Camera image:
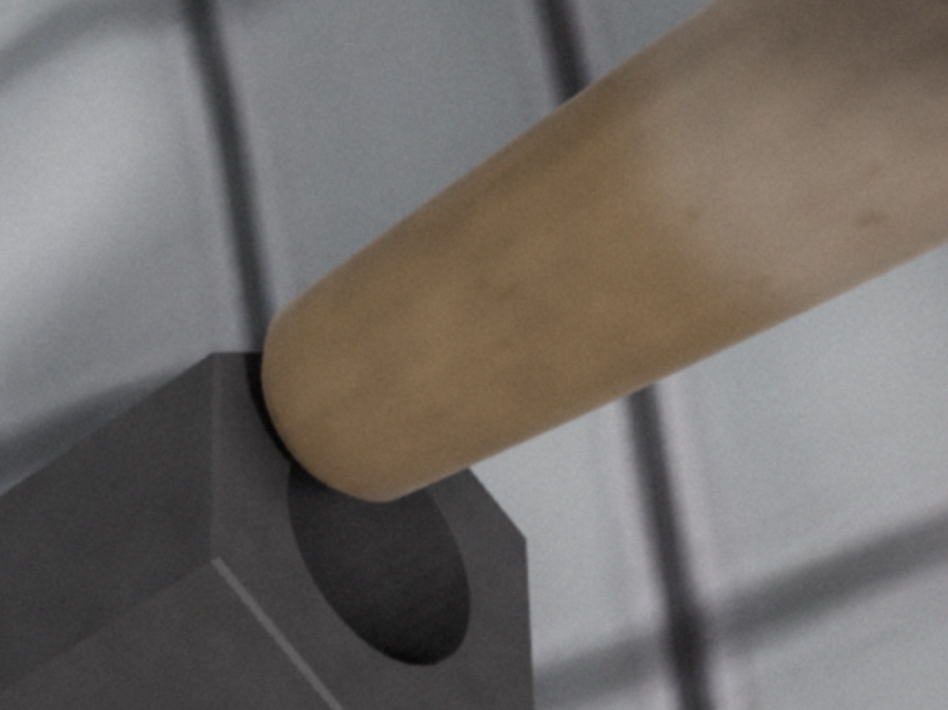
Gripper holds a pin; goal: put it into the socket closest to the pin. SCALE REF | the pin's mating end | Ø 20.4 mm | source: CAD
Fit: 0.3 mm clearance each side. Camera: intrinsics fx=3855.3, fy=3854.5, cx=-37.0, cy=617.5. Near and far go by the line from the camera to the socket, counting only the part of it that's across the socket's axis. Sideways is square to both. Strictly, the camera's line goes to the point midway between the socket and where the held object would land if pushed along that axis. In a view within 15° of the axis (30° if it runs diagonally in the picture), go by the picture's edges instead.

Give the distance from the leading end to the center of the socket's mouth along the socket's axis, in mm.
1.3 mm
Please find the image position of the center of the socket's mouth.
[380, 547]
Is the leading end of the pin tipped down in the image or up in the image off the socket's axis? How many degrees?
up, 2.3 degrees
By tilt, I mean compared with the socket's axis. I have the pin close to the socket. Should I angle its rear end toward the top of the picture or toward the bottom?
Top
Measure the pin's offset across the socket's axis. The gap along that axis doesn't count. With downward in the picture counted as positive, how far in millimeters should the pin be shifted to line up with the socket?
+11.8 mm
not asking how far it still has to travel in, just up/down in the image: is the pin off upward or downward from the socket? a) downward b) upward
b
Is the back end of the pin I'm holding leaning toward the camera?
Yes.
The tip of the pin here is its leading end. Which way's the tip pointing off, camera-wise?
Away from the camera.
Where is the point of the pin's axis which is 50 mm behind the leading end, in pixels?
[801, 135]
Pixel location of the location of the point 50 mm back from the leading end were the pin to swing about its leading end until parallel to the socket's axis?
[804, 102]
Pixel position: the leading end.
[320, 413]
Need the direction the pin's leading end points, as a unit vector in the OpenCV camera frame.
[-0.63, 0.37, 0.68]
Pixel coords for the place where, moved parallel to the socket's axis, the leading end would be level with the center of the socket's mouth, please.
[308, 420]
